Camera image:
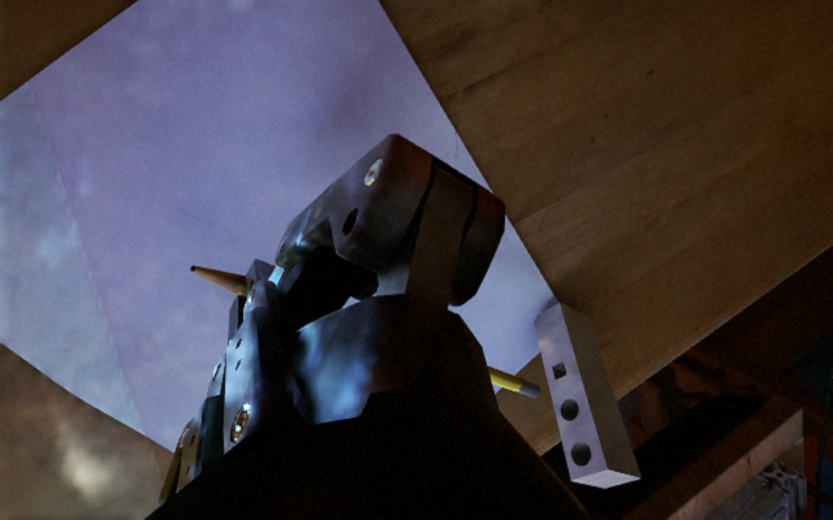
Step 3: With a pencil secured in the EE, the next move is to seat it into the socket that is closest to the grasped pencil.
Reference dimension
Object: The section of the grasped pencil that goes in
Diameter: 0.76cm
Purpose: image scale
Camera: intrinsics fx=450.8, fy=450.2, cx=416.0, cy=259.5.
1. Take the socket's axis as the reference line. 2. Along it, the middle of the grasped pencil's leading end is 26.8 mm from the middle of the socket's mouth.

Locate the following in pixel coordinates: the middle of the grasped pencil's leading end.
(535,391)
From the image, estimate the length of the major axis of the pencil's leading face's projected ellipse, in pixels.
14
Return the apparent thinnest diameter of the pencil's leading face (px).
11
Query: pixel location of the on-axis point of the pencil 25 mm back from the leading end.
(503,379)
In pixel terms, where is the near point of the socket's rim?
(578,412)
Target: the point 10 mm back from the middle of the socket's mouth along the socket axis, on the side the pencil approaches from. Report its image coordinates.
(557,405)
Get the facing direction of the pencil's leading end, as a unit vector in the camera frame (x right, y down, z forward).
[0.79, 0.38, 0.49]
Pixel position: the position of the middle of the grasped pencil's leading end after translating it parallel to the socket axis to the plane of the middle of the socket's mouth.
(567,402)
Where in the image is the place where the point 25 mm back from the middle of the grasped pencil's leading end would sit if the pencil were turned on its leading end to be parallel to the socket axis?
(502,379)
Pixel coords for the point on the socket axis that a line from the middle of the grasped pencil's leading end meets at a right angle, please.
(537,398)
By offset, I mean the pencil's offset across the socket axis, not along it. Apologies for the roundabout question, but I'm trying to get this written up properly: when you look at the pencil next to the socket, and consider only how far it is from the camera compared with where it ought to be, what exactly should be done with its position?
Move it closer to the camera
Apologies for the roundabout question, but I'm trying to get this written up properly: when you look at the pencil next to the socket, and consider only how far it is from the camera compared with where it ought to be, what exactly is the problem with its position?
It's too far from the camera
